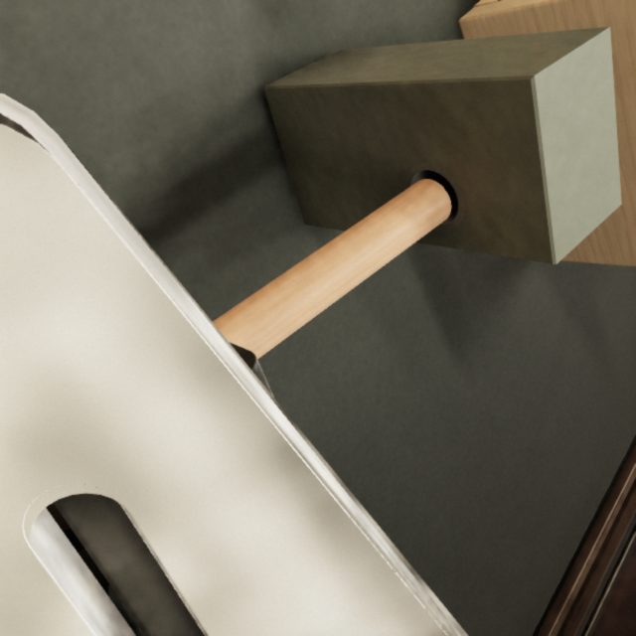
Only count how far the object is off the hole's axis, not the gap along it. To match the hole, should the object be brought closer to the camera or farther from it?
Farther
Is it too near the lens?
Yes
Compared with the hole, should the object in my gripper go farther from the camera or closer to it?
It should go farther from the camera.
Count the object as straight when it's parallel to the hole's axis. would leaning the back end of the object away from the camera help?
no
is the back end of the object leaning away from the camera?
yes
